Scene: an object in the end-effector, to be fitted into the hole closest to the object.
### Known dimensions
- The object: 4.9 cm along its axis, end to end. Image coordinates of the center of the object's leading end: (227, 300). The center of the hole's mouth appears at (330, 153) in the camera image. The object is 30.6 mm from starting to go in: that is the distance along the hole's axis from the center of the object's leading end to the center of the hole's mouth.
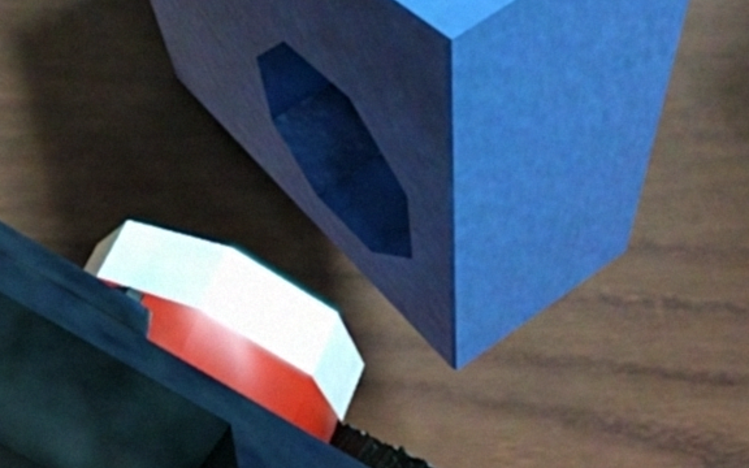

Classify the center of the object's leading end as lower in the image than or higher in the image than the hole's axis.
Lower
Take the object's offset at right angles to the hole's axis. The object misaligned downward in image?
Yes
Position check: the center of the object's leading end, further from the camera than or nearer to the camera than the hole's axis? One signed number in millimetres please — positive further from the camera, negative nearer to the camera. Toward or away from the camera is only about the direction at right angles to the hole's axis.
-14.0
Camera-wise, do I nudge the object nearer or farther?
farther
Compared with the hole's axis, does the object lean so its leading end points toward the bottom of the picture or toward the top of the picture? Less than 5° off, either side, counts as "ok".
Up
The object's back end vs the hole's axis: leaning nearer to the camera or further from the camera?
Nearer
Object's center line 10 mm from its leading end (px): (198, 360)
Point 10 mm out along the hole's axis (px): (282, 184)
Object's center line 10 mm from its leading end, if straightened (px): (170, 337)
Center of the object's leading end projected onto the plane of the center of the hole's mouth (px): (391, 192)
